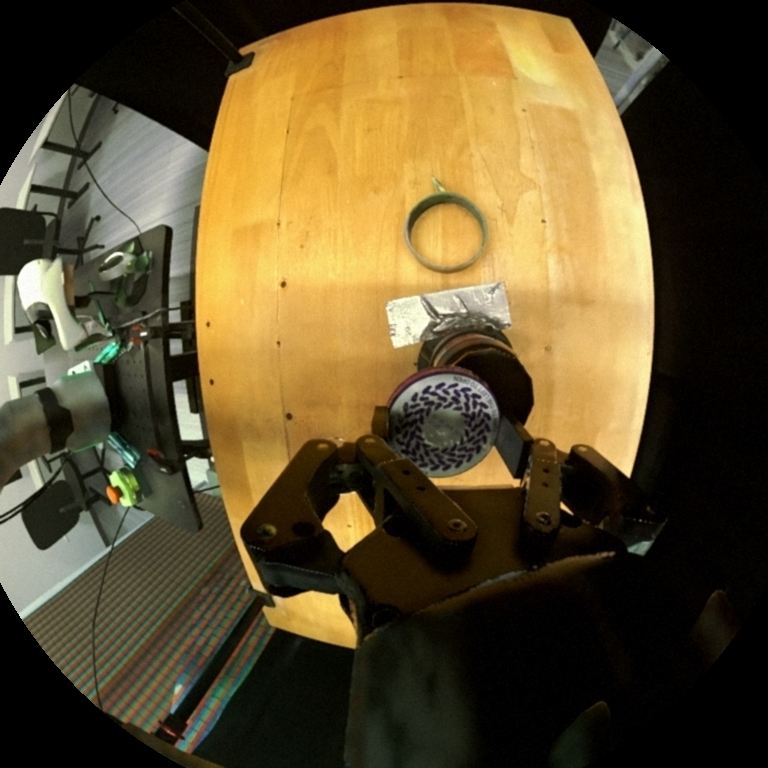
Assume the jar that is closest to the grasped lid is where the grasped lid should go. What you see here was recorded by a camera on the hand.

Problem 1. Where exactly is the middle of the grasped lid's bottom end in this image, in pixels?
[441, 422]
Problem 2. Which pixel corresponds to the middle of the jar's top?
[487, 399]
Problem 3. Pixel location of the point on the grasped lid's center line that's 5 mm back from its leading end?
[443, 426]
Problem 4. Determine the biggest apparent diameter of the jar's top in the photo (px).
98 px
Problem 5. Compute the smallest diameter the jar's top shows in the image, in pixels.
93 px
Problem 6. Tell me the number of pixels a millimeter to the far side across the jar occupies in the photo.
1.6
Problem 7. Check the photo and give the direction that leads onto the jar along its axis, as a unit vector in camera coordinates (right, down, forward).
[0.19, -0.19, 0.96]
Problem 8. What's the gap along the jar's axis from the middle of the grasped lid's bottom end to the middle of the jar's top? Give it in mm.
13.8 mm
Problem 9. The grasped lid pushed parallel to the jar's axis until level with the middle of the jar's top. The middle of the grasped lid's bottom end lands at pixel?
[441, 415]
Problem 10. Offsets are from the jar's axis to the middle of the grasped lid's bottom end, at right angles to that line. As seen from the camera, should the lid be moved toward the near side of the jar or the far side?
near
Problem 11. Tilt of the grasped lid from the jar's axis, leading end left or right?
Left
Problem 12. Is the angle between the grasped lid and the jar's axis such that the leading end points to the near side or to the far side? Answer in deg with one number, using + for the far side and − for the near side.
-9
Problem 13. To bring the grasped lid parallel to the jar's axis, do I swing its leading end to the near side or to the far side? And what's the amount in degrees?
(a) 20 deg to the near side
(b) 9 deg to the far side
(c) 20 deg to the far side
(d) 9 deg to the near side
b
